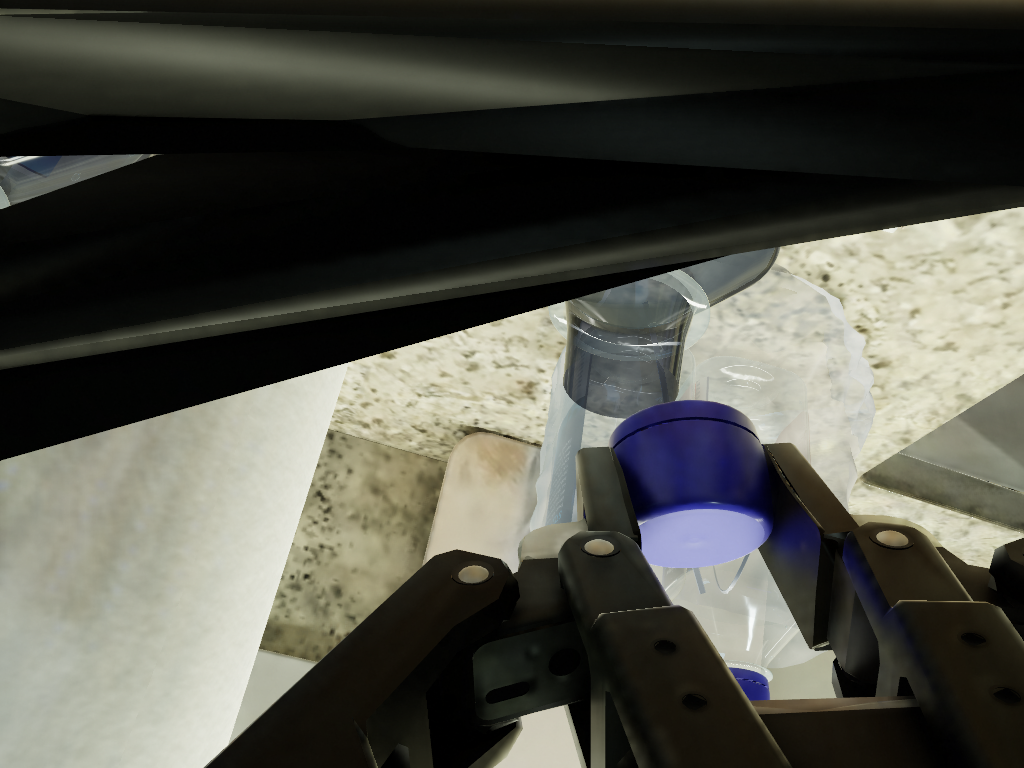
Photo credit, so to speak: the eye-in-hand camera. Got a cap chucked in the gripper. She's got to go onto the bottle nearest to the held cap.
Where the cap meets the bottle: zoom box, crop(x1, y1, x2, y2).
crop(510, 160, 960, 610)
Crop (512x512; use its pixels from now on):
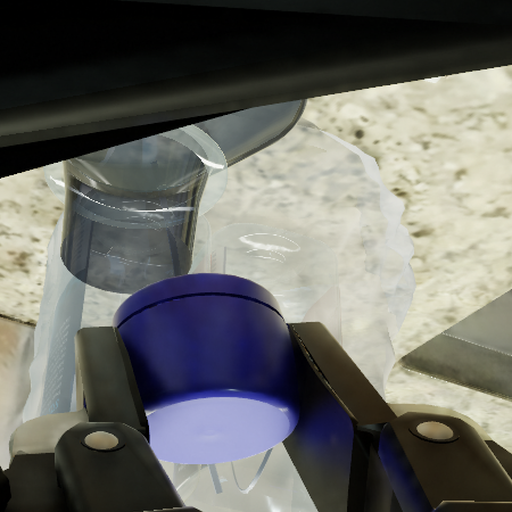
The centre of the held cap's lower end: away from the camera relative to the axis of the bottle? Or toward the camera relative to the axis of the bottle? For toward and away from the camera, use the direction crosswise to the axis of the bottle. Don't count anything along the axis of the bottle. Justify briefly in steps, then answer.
Leading end at (194, 317), bottle at (125, 259)
Gap along the axis ≈ 4.9 mm
Pushed straight on, it lands at (195, 293)
Its miss has a component of 29.1 px away from the camera
Scale that way ≈ 3.09 px/mm
Offset = 29.1 / 3.09 = 9.4 mm
Answer: away
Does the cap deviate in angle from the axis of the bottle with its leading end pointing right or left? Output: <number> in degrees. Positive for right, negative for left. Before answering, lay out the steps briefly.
Leading end at (194, 317)
20 mm back along its center line: (208, 422)
If it were straight, that would be at (188, 423)
The difference has a component of 19.7 px right
At about 6.27 px/mm, that's 19.7 / 6.27 = 3.1 mm
Its rear end leans asin(3.1 / 20) = 9° that way, so its leading end points left
Answer: -9
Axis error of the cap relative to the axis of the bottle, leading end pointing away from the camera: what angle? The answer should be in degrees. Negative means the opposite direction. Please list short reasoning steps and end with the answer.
Leading end at (194, 317)
20 mm back along its center line: (208, 422)
If it were straight, that would be at (188, 423)
The difference has a component of 1.5 px toward the camera
At about 2.57 px/mm, that's 1.5 / 2.57 = 0.6 mm
Its rear end leans asin(0.6 / 20) = 2° that way, so its leading end points away from the camera
Answer: 2
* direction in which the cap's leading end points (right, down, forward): [0.00, -0.81, 0.58]
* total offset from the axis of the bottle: 15.6 mm
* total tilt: 9°
